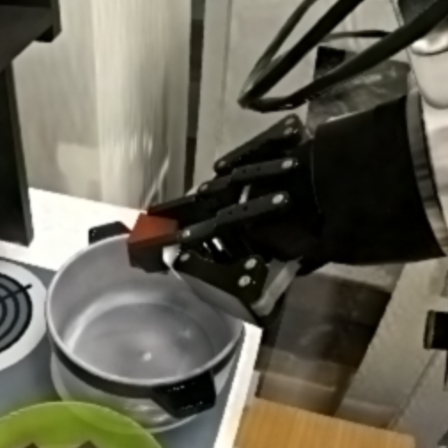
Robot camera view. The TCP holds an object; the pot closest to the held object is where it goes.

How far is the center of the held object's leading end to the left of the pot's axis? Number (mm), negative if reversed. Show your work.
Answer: Leading end at [155, 256], pot at [145, 299]
Gap along the axis ≈ 15.6 mm
Pushed straight in, it lands at [154, 273]
Its miss has a component of 7.7 px to the right
Scale that way ≈ 1.59 px/mm
Offset = 7.7 / 1.59 = 4.8 mm
Final answer: -4.8

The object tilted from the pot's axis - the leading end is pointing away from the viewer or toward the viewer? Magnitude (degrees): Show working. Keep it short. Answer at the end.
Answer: If it were straight, the object would be seen about 46° from end-on
It's seen about 38° from end-on
Its back end leans 46 - 38 = 8° toward the viewer, so its leading end points away from the viewer
Final answer: away, 8°

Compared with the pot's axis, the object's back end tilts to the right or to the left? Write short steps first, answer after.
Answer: Leading end at [155, 256]
20 mm back along its center line: [152, 235]
If it were straight, that would be at [156, 232]
The difference has a component of 3.0 px to the left
At about 1.66 px/mm, that's 3.0 / 1.66 = 1.8 mm
Its back end leans asin(1.8 / 20) = 5° that way, so its leading end points to the right
Final answer: left

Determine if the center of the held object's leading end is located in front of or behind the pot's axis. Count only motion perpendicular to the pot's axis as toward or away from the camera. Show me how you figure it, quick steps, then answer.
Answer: Leading end at [155, 256], pot at [145, 299]
Gap along the axis ≈ 15.6 mm
Pushed straight in, it lands at [154, 273]
Its miss has a component of 26.1 px away from the viewer
Scale that way ≈ 1.16 px/mm
Offset = 26.1 / 1.16 = 22.5 mm
Final answer: behind

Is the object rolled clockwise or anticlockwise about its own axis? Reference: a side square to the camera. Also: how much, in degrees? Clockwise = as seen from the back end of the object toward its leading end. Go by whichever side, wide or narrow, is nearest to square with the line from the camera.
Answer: clockwise, 24°

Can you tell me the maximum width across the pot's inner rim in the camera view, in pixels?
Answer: 192 px

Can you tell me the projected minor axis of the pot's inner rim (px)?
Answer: 143 px

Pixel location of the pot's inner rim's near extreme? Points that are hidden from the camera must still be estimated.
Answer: [141, 379]

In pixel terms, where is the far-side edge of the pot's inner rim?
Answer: [148, 235]

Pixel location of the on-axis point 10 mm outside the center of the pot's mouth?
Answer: [146, 288]
